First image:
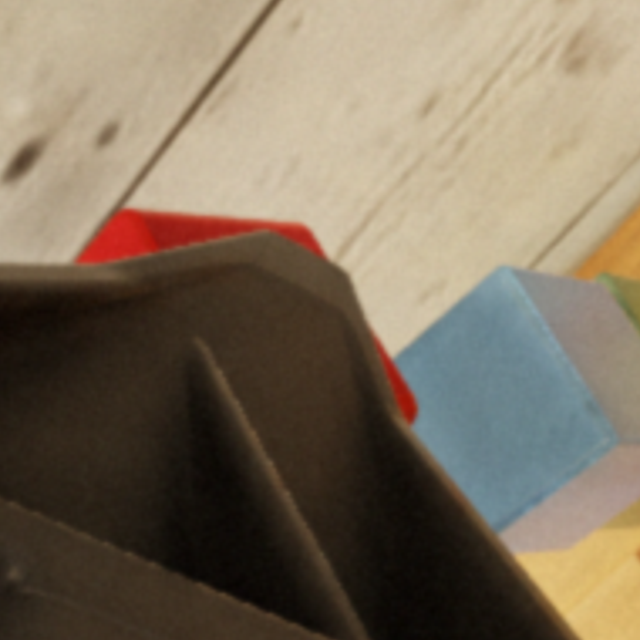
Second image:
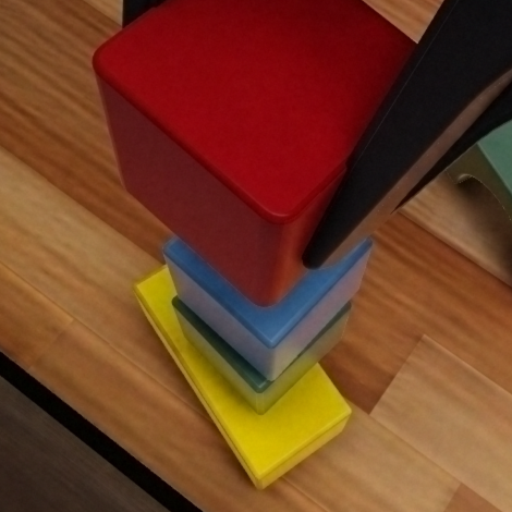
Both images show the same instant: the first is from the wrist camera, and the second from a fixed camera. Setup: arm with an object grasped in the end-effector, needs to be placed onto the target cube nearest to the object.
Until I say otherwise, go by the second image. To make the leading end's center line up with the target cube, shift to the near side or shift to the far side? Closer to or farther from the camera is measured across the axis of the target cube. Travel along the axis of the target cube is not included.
far side
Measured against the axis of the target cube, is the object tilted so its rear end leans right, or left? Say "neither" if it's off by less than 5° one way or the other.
neither
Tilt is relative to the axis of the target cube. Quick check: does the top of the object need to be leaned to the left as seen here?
Yes.
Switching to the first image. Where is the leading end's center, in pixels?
(286, 384)
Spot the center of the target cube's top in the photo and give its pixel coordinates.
(478, 410)
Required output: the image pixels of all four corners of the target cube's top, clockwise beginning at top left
(359, 385), (499, 260), (617, 439), (458, 561)
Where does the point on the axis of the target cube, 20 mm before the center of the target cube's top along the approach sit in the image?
(391, 406)
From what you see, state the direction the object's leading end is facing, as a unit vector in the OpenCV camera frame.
[0.70, 0.07, 0.71]
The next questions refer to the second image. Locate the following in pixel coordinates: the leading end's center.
(259, 180)
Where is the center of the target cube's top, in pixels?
(269, 244)
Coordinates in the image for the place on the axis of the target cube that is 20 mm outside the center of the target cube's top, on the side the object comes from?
(268, 198)
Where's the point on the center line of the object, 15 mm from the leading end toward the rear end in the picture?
(265, 127)
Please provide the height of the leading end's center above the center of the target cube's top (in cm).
3.56
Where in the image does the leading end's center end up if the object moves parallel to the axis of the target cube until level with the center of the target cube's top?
(262, 265)
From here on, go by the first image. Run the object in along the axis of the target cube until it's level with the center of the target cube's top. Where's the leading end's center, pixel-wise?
(453, 394)
